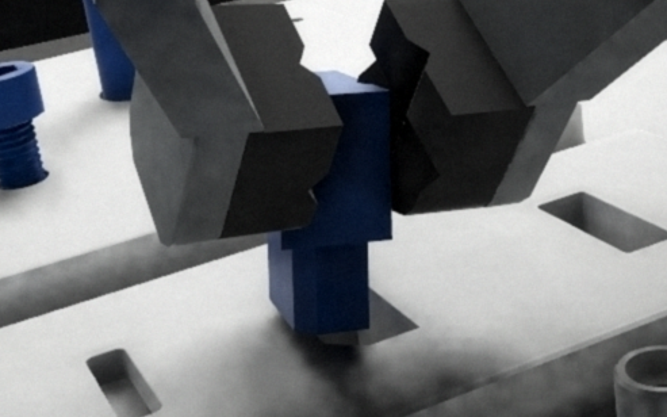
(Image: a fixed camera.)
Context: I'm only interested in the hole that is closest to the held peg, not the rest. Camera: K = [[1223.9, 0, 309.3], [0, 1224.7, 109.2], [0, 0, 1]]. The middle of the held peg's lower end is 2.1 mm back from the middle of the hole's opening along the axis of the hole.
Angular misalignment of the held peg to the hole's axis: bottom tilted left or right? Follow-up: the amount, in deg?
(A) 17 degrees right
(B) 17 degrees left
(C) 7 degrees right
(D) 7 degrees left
D

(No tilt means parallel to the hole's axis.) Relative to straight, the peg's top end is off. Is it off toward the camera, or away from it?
away

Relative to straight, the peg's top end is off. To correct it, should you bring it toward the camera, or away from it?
toward

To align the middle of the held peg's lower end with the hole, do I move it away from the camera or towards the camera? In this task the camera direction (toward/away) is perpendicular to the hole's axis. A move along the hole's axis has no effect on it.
away

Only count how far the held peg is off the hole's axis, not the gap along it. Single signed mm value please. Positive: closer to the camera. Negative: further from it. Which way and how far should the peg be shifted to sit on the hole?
-3.2
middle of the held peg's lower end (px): (315, 310)
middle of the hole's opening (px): (343, 309)
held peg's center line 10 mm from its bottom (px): (312, 225)
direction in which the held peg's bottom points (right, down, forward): [0.03, 0.99, 0.14]
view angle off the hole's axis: 63 degrees
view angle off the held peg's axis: 72 degrees
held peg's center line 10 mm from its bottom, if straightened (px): (302, 231)
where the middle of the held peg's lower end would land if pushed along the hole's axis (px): (318, 326)
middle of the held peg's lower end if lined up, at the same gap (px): (341, 294)
